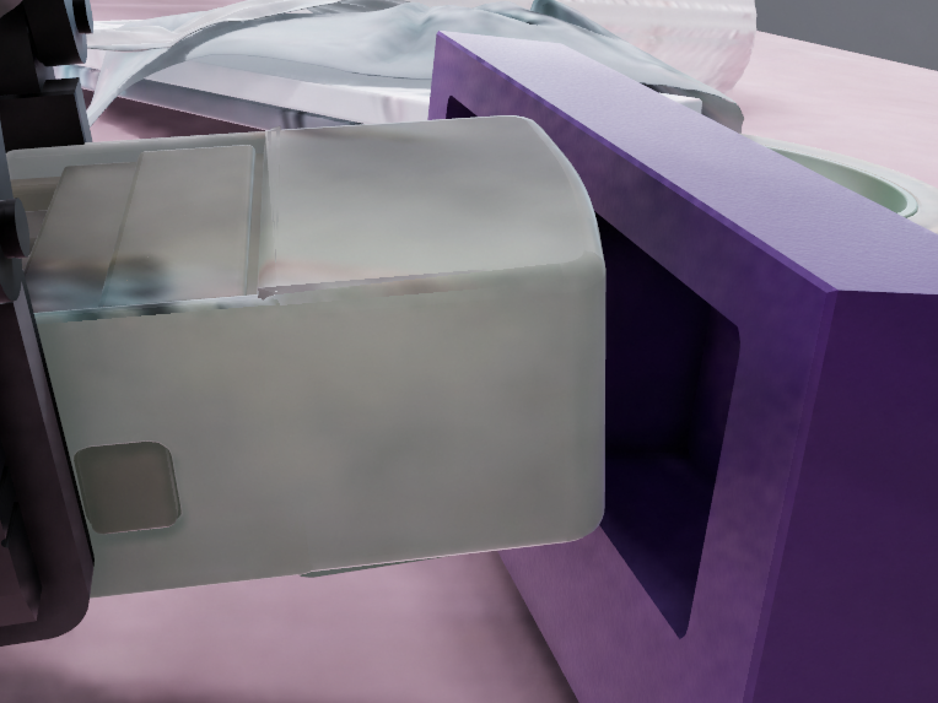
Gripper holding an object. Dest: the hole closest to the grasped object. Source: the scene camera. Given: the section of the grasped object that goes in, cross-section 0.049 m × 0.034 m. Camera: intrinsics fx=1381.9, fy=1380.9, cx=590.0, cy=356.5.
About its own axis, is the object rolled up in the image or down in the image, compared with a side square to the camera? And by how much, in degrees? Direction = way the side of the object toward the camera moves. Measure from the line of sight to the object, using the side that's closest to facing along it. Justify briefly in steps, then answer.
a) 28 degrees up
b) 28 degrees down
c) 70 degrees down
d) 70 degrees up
Across its leading end, its midline runs from (586, 178) to (587, 427)
Square to the camera, that would run from (575, 169) to (599, 447)
So it's rolled about 28° down in the image
Answer: b

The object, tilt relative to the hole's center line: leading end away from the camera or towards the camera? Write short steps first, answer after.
If it were straight, the object would be seen about 70° from end-on
It's seen about 81° from end-on
Its rear end leans 81 - 70 = 11° away from the camera, so its leading end points towards the camera
Answer: towards

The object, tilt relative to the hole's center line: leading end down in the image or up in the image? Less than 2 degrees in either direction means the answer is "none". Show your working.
Leading end at (587, 308)
50 mm back along its center line: (158, 346)
If it were straight, that would be at (152, 292)
The difference has a component of 51.8 px down in the image
At about 8.98 px/mm, that's 51.8 / 8.98 = 5.8 mm
Its rear end leans asin(5.8 / 50) = 7° that way, so its leading end points up in the image
Answer: up

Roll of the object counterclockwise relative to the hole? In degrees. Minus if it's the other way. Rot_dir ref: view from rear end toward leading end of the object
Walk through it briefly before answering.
Across its leading end, its midline runs from (586, 178) to (587, 427)
Matched to the hole, that would run from (583, 172) to (590, 435)
So it's rolled about 8° clockwise
Answer: -8

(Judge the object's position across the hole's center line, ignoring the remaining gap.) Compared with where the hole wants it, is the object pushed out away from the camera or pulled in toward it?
Pushed out

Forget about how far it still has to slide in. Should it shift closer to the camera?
Yes
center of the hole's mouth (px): (629, 402)
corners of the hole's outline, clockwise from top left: (583, 202), (743, 331), (684, 646), (548, 451)
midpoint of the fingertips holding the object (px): (12, 442)
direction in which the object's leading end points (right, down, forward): [0.98, -0.09, 0.16]
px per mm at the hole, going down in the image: 8.3
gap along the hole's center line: 5.0 mm
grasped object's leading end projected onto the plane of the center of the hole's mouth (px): (626, 310)
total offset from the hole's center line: 11.3 mm
